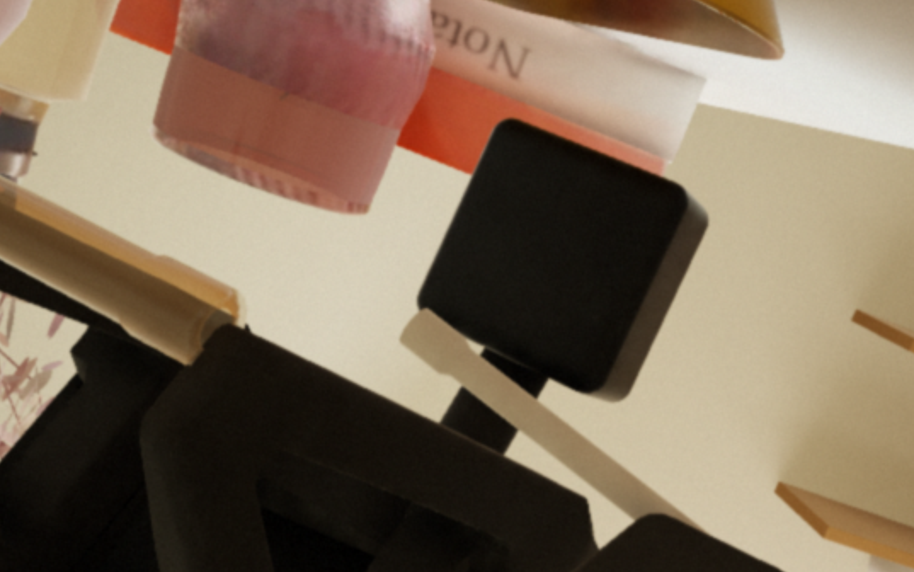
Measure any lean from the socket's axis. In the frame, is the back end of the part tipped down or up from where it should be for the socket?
down
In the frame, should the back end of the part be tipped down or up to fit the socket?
up
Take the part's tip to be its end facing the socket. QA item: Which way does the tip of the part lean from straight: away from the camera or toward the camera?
The tip leans 11° toward the camera.
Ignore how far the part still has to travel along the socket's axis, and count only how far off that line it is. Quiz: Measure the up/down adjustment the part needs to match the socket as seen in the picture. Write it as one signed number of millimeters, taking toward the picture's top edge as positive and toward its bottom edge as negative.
-8.0 mm
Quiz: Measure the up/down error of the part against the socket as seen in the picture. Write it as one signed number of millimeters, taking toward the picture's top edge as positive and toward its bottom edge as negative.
+8.0 mm
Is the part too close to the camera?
Yes.
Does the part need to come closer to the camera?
No.
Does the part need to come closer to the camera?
No.
